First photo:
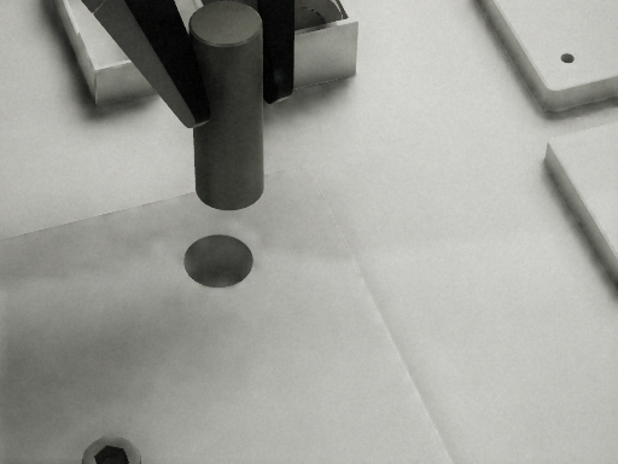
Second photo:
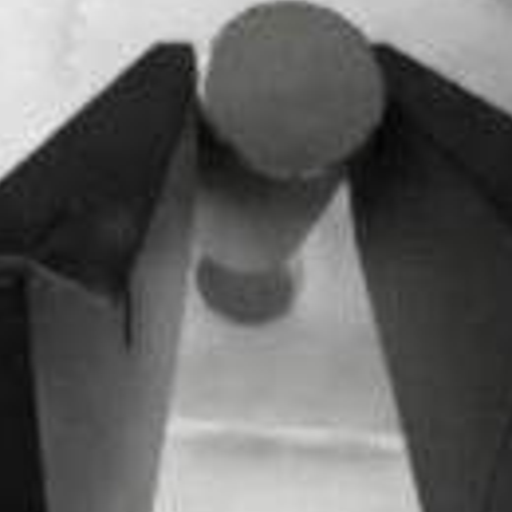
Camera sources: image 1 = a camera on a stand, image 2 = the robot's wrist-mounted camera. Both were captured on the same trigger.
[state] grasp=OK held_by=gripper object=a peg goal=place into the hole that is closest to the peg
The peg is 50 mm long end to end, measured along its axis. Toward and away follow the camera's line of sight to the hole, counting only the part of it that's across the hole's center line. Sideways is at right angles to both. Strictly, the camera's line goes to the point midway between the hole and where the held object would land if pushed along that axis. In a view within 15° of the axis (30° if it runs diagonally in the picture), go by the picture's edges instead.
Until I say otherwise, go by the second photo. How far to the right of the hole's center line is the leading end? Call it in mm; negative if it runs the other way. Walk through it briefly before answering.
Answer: Leading end at (249, 212), hole at (250, 270)
Gap along the axis ≈ 26.1 mm
Pushed straight in, it lands at (232, 262)
Its miss has a component of 19.0 px to the left
Scale that way ≈ 6.53 px/mm
Offset = 19.0 / 6.53 = 2.9 mm
Answer: -2.9
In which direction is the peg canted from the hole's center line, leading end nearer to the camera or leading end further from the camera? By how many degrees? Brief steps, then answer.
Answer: If it were straight, the peg would be seen about 18° from end-on
It's seen about 13° from end-on
Its back end leans 18 - 13 = 5° nearer to the camera, so its leading end points further from the camera
Answer: Further, 5 degrees
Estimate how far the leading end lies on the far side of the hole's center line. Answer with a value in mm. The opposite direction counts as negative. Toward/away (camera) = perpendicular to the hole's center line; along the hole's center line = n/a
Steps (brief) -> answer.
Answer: The second photo: leading end at (249, 212), hole at (250, 270)
The first photo: leading end at (229, 188), hole at (218, 260)
Let g be the gap along the axis, d the offset away from the second photo's camera, and s the offset to the right in the second photo
s ≈ -2.9 mm
In the second photo it looks 6.9 mm out along the axis: 0.26 g + 0.97 d + 0.03 s = 6.9
In the first photo it looks 16.9 mm out along the axis: 0.65 g - 0.76 d - 0.04 s = 16.9
Solving: g = 26.1 mm, d = 0.2 mm
Answer: 0.2
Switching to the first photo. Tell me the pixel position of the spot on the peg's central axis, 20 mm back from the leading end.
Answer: (228, 124)
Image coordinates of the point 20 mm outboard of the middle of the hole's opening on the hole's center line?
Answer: (217, 205)
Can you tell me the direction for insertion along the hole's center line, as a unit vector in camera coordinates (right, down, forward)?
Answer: [-0.02, 0.66, 0.75]
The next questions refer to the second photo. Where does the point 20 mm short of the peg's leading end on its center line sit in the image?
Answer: (262, 173)
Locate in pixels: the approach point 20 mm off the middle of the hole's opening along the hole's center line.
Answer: (264, 234)
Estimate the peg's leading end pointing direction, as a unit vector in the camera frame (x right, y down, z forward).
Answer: [0.04, 0.37, 0.93]
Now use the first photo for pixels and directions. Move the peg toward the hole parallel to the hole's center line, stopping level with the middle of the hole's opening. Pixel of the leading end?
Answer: (230, 260)
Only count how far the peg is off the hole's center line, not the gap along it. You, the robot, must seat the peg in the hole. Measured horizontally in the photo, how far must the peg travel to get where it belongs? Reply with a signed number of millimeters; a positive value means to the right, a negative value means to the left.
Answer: -2.9 mm
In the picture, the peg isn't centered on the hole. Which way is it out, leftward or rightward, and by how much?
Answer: Rightward, 2.9 mm
